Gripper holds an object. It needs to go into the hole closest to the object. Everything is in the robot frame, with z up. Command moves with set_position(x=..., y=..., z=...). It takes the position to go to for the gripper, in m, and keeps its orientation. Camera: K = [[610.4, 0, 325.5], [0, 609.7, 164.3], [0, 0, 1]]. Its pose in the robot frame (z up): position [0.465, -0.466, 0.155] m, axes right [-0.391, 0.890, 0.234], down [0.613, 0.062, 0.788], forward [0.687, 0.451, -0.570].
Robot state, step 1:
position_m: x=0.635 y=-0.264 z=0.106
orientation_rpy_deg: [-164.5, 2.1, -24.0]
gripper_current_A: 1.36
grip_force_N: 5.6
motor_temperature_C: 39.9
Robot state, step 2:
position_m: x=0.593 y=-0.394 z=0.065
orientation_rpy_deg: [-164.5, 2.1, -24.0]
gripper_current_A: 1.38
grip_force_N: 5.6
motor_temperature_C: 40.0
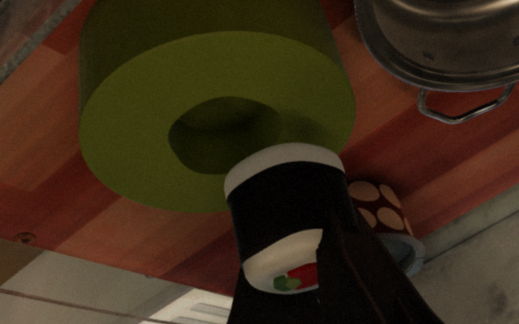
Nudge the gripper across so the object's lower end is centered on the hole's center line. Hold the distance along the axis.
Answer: set_position(x=0.602, y=-0.405, z=0.065)
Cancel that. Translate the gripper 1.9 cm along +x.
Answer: set_position(x=0.612, y=-0.394, z=0.065)
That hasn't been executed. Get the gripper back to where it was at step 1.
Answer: set_position(x=0.635, y=-0.264, z=0.106)
